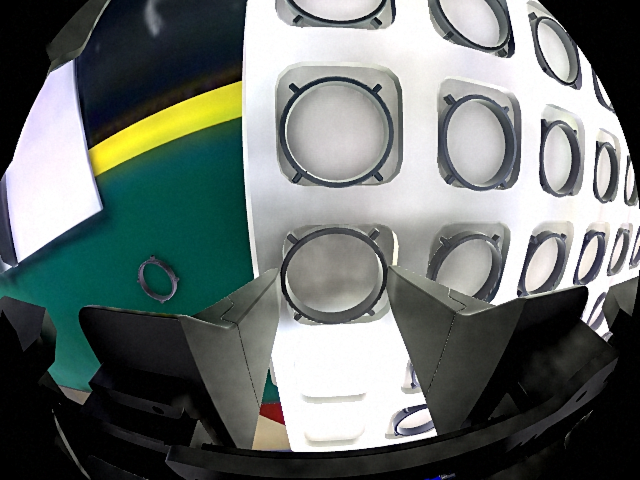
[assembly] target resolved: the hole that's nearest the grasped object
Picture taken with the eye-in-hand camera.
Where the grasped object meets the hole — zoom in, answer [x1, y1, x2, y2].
[210, 100, 470, 360]
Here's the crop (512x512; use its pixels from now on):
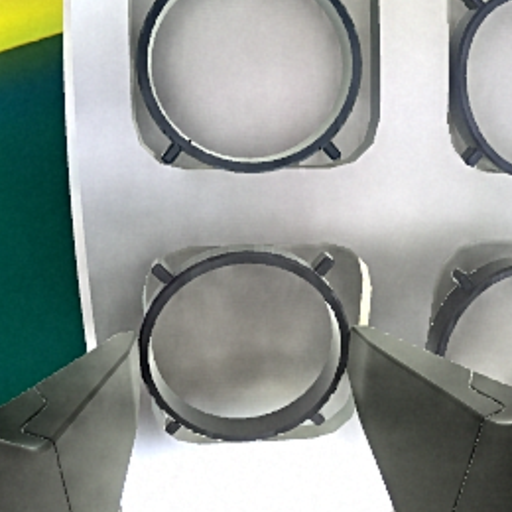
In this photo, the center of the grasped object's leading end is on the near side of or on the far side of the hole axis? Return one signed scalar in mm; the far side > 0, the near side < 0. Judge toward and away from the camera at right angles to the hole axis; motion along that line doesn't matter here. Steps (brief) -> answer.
Leading end at [243, 341], hole at [258, 352]
Gap along the axis ≈ 1.9 mm
Pushed straight in, it lands at [242, 338]
Its miss has a component of 17.6 px to the near side
Scale that way ≈ 3.83 px/mm
Offset = 17.6 / 3.83 = 4.6 mm
So: -4.6
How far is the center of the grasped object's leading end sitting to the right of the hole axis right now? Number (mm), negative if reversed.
-3.0
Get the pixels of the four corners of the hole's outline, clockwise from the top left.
[138, 246], [375, 240], [354, 435], [154, 446]
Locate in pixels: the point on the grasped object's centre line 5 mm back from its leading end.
[245, 351]
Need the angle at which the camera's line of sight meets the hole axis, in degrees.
28°
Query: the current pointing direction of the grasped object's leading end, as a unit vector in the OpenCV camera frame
[-0.05, -0.31, 0.95]
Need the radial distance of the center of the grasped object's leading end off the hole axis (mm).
5.5 mm
